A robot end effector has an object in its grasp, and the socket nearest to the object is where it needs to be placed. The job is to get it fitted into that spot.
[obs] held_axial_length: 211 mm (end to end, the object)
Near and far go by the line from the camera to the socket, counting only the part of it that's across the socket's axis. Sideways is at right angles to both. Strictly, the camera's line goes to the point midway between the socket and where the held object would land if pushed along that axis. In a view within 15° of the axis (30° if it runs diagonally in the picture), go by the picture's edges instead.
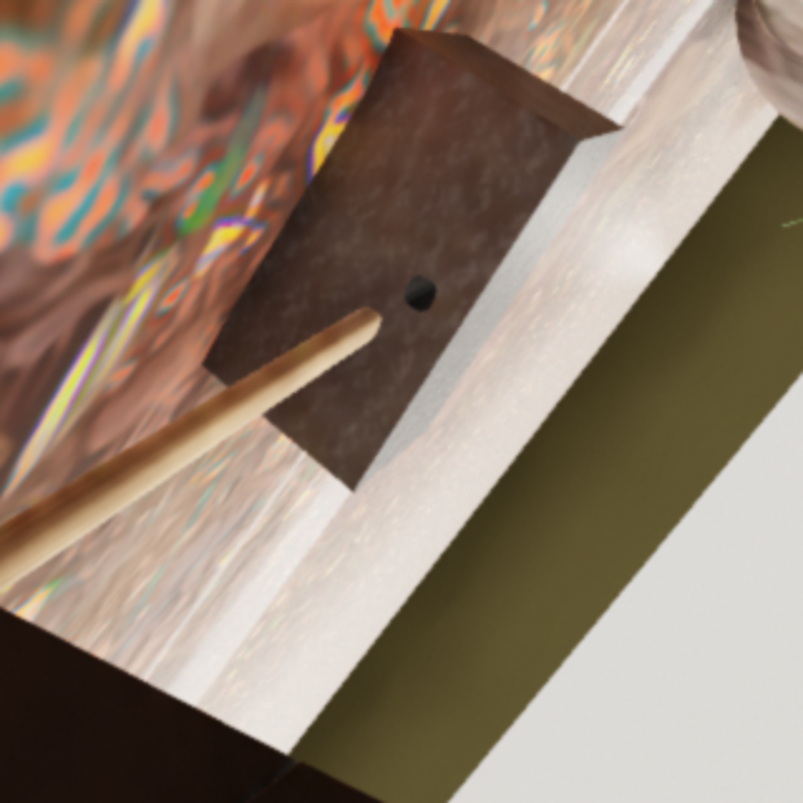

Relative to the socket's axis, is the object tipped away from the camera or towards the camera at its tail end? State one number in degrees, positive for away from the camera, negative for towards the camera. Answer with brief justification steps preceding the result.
If it were straight, the object would be seen about 25° from end-on
It's seen about 27° from end-on
Its tail end leans 27 - 25 = 2° away from the camera, so its leading end points towards the camera
Answer: 2

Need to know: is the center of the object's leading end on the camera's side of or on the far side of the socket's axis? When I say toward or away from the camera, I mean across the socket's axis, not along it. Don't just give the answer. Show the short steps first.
Leading end at (369, 321), socket at (420, 293)
Gap along the axis ≈ 9.9 mm
Pushed straight in, it lands at (390, 310)
Its miss has a component of 33.7 px away from the camera
Scale that way ≈ 5.38 px/mm
Offset = 33.7 / 5.38 = 6.3 mm
Answer: Far side

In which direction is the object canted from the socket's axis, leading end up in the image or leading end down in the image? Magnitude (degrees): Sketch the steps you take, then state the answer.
Leading end at (369, 321)
50 mm back along its center line: (219, 417)
If it were straight, that would be at (220, 400)
The difference has a component of 15.0 px down in the image
At about 8.14 px/mm, that's 15.0 / 8.14 = 1.8 mm
Its tail end leans asin(1.8 / 50) = 2° that way, so its leading end points up in the image
Answer: Up, 2°
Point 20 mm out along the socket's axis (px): (376, 316)
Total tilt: 3°
